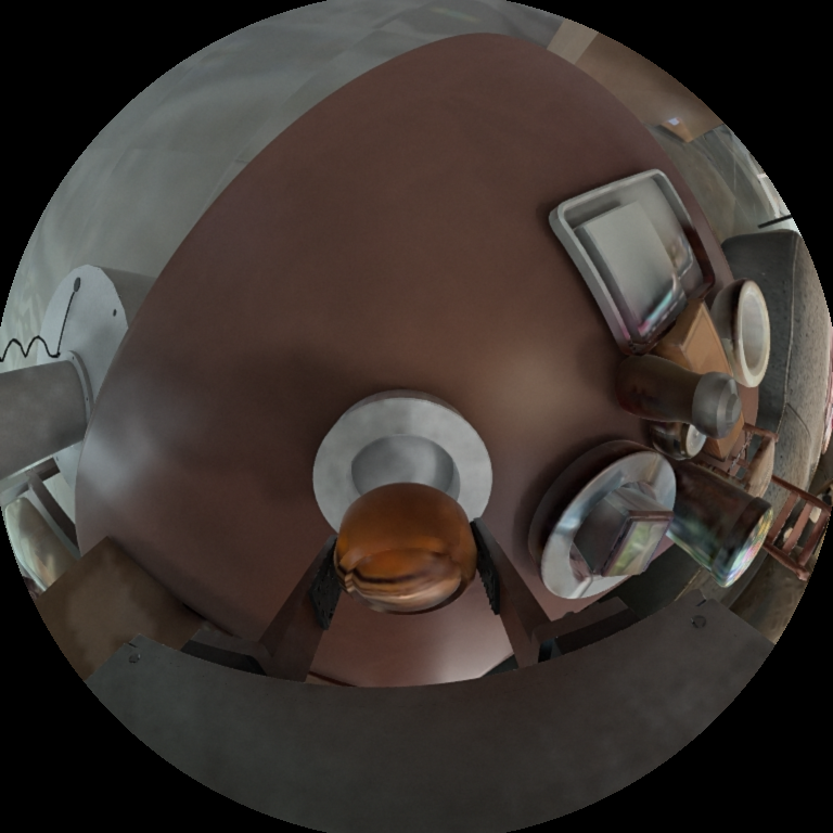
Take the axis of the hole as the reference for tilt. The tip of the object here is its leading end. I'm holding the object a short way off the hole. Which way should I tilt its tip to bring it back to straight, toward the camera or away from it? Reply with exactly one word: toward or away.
away

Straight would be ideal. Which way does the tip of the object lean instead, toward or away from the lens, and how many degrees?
Toward the lens, 9°

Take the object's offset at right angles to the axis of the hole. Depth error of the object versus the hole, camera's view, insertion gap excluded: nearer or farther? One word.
farther

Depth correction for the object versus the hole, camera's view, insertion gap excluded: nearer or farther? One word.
nearer

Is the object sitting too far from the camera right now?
Yes
